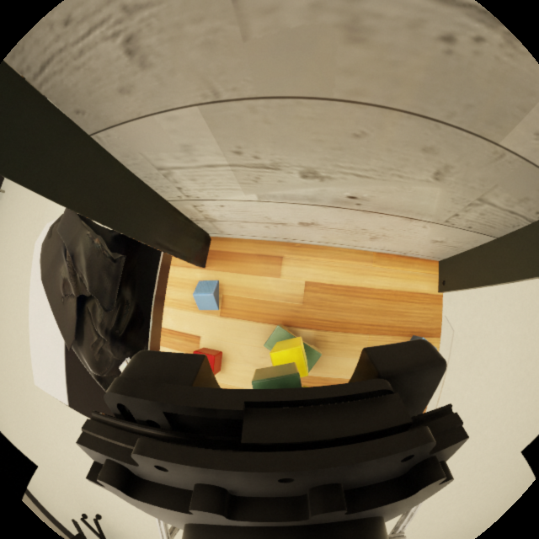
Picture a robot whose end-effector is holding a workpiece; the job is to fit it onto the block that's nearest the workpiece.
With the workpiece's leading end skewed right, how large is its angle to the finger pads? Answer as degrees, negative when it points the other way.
0
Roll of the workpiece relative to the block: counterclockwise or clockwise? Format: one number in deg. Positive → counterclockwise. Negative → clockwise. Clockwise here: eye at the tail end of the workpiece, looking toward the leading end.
-3
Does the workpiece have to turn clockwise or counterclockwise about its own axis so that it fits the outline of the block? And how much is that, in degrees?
3° counterclockwise
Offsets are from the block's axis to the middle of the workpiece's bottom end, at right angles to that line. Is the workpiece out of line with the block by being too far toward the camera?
No
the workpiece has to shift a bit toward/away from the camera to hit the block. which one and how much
toward, 6.8 mm
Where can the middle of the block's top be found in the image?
(288, 364)
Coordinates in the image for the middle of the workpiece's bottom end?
(278, 383)
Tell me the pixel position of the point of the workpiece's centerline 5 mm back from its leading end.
(279, 386)
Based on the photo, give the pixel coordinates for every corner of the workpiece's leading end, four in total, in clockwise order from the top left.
(254, 368), (295, 361), (302, 397), (262, 404)
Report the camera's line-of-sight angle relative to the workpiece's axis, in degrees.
19
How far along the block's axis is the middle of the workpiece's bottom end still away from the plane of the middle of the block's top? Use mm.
Can't tell exactly when looking along the axis: roughly 20 to 42 mm. A side view would settle it.
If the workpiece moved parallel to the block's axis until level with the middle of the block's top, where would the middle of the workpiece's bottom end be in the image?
(282, 370)
